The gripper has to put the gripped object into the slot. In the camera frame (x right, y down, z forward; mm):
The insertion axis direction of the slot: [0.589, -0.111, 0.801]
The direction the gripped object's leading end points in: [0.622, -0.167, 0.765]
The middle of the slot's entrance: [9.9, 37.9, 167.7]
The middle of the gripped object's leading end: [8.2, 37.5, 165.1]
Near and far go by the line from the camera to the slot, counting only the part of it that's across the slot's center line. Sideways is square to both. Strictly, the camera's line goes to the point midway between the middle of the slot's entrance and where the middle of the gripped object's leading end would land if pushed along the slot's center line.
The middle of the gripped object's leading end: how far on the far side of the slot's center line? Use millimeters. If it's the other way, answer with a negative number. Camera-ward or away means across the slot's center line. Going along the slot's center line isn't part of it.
-1

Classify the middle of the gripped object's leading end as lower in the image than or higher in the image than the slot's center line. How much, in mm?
0 mm

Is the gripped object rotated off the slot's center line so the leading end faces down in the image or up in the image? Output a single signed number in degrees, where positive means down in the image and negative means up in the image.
-1

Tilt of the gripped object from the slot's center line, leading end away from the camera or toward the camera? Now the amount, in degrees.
toward, 4°
